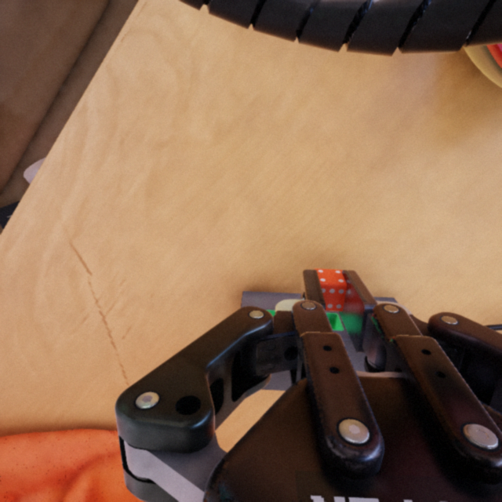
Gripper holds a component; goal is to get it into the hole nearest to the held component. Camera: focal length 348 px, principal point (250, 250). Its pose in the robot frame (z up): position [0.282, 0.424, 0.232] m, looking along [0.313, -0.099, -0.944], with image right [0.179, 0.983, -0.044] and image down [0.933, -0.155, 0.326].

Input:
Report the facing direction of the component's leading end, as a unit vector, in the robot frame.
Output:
[0.97, -0.20, -0.13]
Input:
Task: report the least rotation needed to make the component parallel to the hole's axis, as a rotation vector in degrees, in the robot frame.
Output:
[-2, -7, 0]
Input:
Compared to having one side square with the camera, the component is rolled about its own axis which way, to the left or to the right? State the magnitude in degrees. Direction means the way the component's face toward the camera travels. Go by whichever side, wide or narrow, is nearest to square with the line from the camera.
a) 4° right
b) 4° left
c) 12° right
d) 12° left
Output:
c
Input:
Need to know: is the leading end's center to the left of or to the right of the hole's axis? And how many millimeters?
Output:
0 mm
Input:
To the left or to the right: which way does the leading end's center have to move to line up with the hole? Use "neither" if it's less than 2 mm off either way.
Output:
neither
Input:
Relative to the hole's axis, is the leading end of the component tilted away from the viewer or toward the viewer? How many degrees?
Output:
7° away
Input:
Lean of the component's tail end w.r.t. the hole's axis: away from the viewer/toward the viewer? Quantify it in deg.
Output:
7° toward
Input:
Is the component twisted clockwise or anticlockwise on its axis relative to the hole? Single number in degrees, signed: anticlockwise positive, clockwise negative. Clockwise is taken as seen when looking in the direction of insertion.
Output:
-1
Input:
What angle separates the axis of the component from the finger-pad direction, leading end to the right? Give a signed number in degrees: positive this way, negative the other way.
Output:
0
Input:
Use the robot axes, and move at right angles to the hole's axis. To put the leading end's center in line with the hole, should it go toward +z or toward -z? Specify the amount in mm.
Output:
5 mm -z
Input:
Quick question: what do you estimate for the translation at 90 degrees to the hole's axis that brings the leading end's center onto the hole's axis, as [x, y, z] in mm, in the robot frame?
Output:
[0.1, 0.5, -4.5]
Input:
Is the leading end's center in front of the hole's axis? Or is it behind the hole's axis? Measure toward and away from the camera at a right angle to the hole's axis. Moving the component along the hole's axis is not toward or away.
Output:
in front
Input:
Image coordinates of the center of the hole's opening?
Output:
(323, 320)
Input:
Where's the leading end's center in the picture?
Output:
(326, 302)
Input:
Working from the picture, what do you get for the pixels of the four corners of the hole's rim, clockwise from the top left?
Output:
(306, 312), (336, 313), (342, 329), (310, 328)
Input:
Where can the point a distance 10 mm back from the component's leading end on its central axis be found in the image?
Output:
(329, 285)
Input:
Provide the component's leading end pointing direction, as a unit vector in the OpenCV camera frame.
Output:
[-0.02, 0.90, 0.44]
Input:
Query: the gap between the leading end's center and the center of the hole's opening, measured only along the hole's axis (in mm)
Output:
13
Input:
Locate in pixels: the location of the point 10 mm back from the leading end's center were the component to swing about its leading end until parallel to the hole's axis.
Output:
(328, 284)
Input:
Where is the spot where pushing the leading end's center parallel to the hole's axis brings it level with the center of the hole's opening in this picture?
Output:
(324, 325)
